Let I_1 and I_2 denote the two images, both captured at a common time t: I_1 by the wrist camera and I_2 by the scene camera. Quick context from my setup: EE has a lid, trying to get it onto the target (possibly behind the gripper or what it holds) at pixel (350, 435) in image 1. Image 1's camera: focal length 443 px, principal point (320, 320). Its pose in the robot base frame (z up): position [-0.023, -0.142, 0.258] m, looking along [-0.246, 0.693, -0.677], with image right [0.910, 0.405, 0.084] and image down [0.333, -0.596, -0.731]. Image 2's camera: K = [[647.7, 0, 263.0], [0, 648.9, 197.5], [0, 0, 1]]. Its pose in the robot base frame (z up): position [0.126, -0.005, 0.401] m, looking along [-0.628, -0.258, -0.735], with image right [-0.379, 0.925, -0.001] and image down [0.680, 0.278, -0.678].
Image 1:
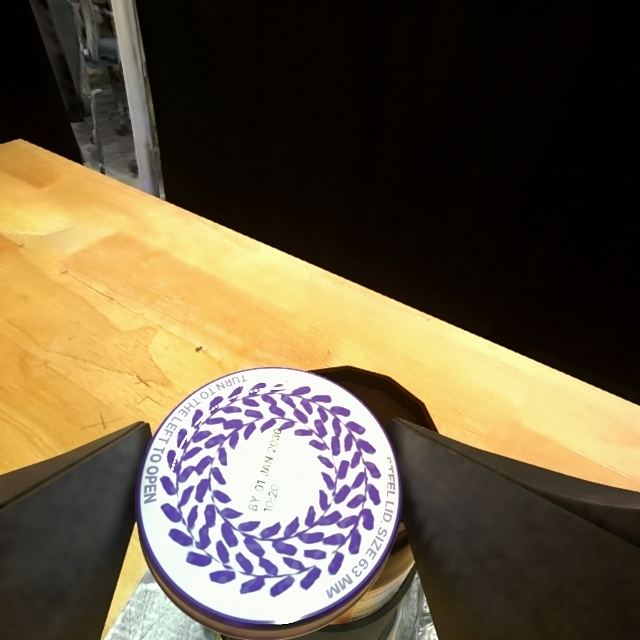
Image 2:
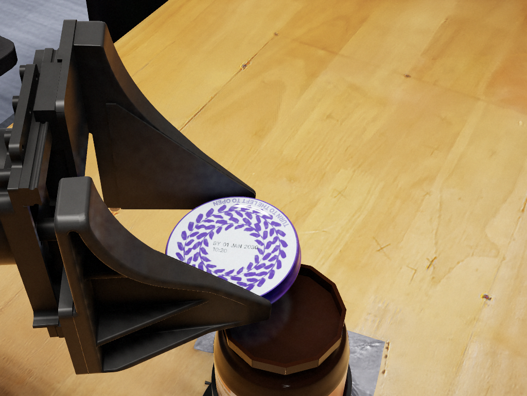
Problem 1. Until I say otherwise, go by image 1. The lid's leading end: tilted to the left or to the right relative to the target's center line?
Left

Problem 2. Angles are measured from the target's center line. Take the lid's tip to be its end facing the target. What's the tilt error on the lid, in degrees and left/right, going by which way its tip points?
2° left

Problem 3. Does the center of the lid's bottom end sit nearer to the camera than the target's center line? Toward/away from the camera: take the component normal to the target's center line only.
Yes

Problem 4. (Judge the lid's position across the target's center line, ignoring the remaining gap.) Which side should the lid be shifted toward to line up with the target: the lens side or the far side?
the far side

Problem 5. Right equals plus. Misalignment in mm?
-20 mm

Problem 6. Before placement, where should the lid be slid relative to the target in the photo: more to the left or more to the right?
It should be slid more to the right.

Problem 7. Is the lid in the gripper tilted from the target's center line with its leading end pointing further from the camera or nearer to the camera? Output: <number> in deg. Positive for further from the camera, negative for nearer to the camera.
+4

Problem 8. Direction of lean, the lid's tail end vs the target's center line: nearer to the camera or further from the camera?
Nearer
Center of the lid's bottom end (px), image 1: (272, 485)
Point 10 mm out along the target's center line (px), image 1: (354, 417)
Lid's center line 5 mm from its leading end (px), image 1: (273, 477)
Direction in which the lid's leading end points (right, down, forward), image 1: [-0.12, 0.68, 0.72]
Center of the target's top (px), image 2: (283, 309)
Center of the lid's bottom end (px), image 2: (233, 257)
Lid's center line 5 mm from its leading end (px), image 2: (232, 251)
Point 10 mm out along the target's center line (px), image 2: (284, 298)
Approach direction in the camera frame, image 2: [0.00, 0.68, 0.73]
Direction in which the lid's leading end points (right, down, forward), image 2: [0.07, 0.65, 0.76]
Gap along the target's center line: 12 mm
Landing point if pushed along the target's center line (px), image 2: (234, 271)
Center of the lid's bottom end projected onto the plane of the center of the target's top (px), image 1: (272, 505)

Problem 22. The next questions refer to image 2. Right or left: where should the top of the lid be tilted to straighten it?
right

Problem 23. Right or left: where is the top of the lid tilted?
left
